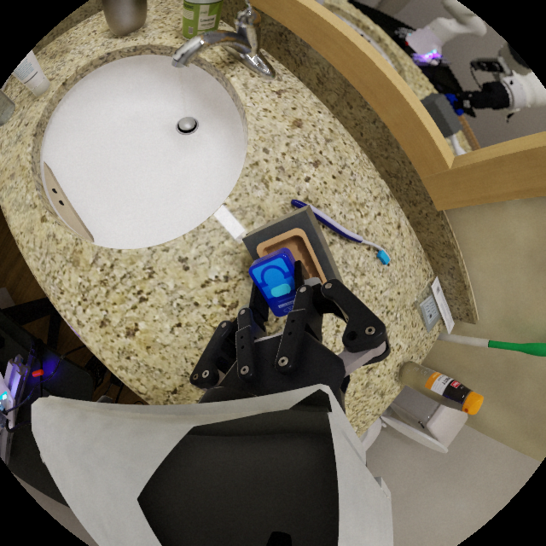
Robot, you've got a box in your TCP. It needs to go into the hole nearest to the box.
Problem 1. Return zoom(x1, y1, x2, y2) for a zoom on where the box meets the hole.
zoom(220, 210, 350, 340)
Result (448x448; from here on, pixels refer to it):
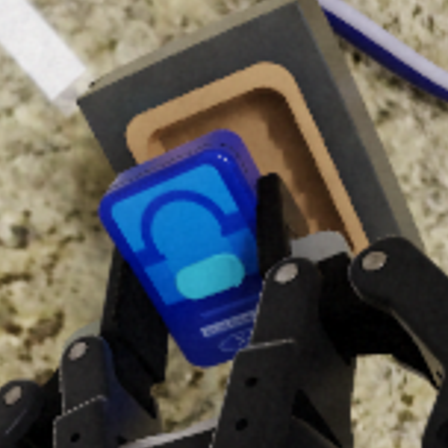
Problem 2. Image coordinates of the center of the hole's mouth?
(252, 202)
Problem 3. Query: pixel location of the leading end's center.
(218, 237)
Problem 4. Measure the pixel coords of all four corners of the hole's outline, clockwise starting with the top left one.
(138, 137), (276, 79), (363, 267), (231, 309)
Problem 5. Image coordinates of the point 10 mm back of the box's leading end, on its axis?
(212, 254)
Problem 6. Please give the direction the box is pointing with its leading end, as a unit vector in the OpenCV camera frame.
[0.19, -0.43, 0.88]
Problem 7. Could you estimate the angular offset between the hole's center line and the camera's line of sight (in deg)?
27
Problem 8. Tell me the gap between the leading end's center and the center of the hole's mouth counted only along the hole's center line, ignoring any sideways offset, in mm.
16.6
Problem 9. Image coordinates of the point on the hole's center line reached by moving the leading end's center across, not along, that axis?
(242, 228)
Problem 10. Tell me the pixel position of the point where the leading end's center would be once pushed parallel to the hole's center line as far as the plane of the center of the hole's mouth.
(230, 211)
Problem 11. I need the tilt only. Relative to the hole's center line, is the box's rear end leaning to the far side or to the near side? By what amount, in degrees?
2 degrees to the near side
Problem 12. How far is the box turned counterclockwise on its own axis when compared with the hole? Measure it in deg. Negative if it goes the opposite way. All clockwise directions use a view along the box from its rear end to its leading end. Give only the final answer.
1
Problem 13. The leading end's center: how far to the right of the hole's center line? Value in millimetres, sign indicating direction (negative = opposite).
-5.1
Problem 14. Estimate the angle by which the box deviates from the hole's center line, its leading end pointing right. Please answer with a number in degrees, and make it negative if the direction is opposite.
-3
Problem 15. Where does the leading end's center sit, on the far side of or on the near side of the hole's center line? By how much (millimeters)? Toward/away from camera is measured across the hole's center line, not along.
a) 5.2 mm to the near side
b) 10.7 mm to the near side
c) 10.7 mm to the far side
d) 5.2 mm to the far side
d
